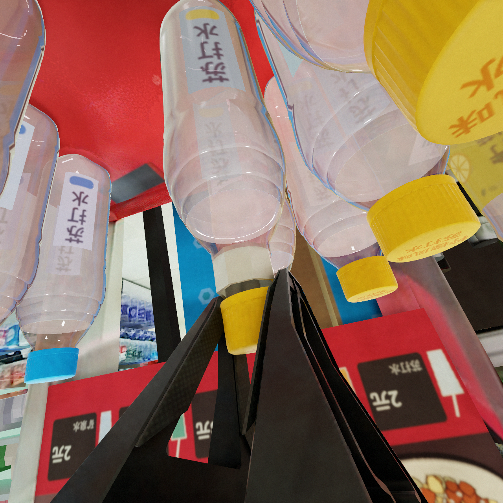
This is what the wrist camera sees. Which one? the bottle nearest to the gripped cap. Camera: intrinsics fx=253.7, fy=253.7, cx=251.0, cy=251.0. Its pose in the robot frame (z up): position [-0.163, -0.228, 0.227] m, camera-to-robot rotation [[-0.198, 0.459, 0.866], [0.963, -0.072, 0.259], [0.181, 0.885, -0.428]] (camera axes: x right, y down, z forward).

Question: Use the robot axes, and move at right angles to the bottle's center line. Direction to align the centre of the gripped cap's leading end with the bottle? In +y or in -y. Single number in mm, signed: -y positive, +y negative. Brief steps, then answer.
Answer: Move right ≈ -3.2 mm, along [-0.26, 0.97, 0.00]
Move away from the camera ≈ -2.5 mm, along [0.97, 0.26, 0.00]
y: -3.2 × 0.97 + -2.5 × 0.26 = -3.8 mm
Final answer: 3.8
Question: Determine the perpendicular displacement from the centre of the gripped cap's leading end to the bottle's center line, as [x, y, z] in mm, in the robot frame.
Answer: [-1.5, -3.8, 0.0]
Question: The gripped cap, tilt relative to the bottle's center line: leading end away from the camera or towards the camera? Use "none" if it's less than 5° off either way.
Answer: none
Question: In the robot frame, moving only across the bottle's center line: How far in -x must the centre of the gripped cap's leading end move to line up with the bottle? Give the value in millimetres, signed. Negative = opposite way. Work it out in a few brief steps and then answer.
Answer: Move right ≈ -3.2 mm, along [-0.26, 0.97, 0.00]
Move away from the camera ≈ -2.5 mm, along [0.97, 0.26, 0.00]
x: -3.2 × -0.26 + -2.5 × 0.97 = -1.6 mm
Final answer: 1.6
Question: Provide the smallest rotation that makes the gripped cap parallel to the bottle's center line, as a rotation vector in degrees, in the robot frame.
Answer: [0, 1, 0]
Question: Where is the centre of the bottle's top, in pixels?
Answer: (247, 289)
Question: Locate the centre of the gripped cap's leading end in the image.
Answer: (257, 299)
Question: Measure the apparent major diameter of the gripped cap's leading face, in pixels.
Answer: 76
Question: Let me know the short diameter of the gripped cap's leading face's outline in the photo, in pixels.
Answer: 20
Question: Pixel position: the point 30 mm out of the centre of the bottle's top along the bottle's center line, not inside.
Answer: (262, 367)
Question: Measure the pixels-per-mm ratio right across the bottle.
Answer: 2.4
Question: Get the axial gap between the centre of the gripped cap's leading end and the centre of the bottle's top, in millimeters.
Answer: 4.4
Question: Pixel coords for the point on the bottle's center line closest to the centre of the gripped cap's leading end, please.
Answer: (249, 299)
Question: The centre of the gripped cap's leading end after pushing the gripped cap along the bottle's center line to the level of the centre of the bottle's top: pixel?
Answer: (255, 289)
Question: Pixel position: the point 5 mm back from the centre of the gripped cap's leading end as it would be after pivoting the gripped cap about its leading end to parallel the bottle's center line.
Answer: (260, 311)
